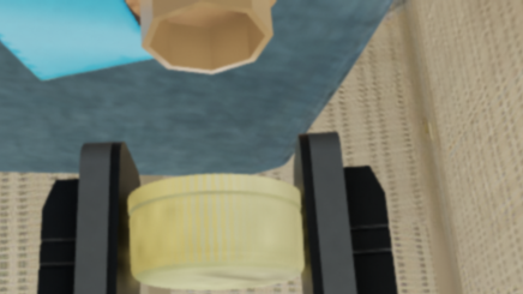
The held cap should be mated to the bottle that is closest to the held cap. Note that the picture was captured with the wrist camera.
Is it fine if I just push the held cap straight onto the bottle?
Not yet. Swing the held cap's rear end 4 degrees toward the viewer, pivoting on its leading end. Then slide it straight on.
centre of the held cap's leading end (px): (215, 198)
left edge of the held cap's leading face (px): (128, 201)
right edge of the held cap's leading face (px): (301, 196)
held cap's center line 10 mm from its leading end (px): (216, 254)
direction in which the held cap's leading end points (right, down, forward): [-0.03, -0.97, 0.24]
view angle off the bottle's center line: 58 degrees
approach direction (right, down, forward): [-0.07, -0.95, 0.31]
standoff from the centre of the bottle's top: 31.9 mm
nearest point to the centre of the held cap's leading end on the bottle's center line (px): (216, 198)
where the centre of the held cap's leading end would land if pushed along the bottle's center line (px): (205, 41)
